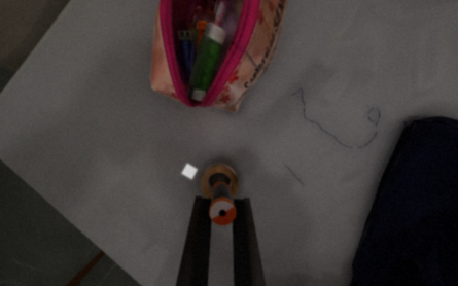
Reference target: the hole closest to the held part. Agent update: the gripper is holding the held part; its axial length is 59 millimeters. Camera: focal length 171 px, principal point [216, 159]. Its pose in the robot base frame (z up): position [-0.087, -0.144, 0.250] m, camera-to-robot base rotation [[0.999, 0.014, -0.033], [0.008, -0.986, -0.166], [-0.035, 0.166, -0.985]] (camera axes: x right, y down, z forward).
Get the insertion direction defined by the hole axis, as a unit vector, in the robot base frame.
[0.00, 0.00, -1.00]
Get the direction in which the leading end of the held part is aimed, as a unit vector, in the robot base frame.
[-0.02, -0.10, -0.99]
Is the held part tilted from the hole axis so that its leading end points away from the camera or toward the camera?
Away
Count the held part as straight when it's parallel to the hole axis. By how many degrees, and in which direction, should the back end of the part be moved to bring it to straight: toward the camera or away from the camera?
6°, away from the camera
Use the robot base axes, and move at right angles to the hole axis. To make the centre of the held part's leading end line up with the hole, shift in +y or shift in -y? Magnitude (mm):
-y, 2.5 mm
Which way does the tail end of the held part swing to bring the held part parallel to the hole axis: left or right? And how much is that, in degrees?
Left, 1°
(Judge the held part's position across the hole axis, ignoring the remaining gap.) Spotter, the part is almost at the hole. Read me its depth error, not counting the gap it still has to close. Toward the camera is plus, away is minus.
+2.5 mm
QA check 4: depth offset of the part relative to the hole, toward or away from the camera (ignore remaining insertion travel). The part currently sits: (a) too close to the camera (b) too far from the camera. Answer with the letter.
a
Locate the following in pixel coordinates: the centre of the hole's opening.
[219, 184]
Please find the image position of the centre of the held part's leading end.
[221, 190]
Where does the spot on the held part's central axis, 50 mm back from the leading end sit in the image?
[222, 208]
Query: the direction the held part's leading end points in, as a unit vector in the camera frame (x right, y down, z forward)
[0.01, -0.07, 1.00]
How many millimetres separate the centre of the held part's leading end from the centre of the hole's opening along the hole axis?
Hard to tell from this far: about 22 to 43 mm. A closer look would help.
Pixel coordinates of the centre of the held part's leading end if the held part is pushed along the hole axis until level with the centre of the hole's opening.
[221, 182]
